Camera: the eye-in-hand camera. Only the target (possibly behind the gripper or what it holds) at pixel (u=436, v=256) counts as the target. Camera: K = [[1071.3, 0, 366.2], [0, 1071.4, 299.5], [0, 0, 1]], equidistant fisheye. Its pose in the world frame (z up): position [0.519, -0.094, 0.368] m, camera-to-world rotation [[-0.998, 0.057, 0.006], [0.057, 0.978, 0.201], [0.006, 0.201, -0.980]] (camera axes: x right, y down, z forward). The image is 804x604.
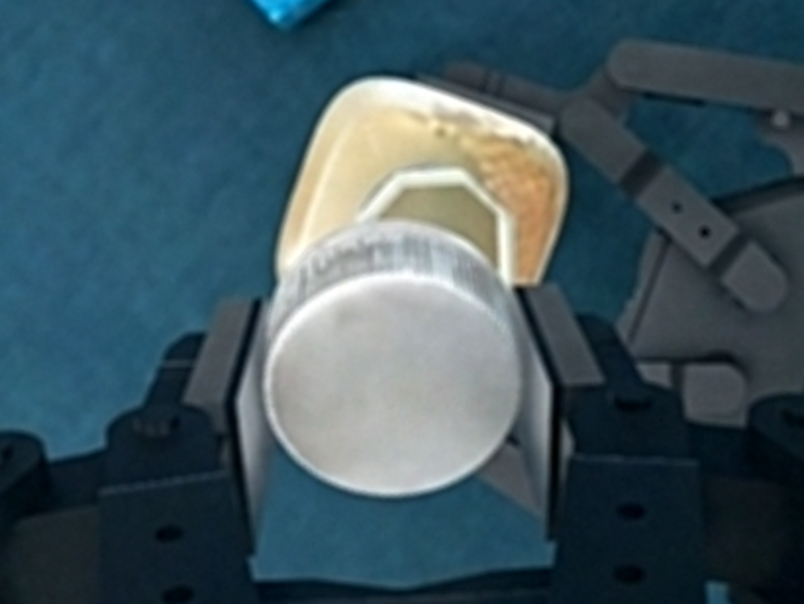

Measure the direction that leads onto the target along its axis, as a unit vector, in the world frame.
[0.00, 0.00, -1.00]
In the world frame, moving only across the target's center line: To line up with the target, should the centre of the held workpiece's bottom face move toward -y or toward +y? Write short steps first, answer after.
Move to the right ≈ 9.4 mm, along [-1.00, 0.06, 0.00]
Move toward the bottom of the picture ≈ -5.5 mm, along [0.06, 1.00, 0.00]
y: 9.4 × 0.06 + -5.5 × 1.0 = -4.9 mm
Final answer: -y
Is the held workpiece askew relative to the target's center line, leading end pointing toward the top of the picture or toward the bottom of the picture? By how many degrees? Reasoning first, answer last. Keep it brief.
Leading end at (391, 333)
10 mm back along its center line: (392, 366)
If it were straight, that would be at (392, 349)
The difference has a component of 16.8 px toward the bottom of the picture
At about 6.88 px/mm, that's 16.8 / 6.88 = 2.4 mm
Its back end leans asin(2.4 / 10) = 14° that way, so its leading end points toward the top of the picture
Final answer: 14° up
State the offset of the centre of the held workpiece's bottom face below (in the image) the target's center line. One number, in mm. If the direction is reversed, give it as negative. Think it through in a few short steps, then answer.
Leading end at (391, 333), target at (436, 256)
Gap along the axis ≈ 38.0 mm
Pushed straight on, it lands at (385, 285)
Its miss has a component of 29.3 px toward the bottom of the picture
Scale that way ≈ 5.36 px/mm
Offset = 29.3 / 5.36 = 5.5 mm
Final answer: 5.5
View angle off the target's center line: 10°
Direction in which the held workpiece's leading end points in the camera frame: [0.00, -0.43, 0.90]
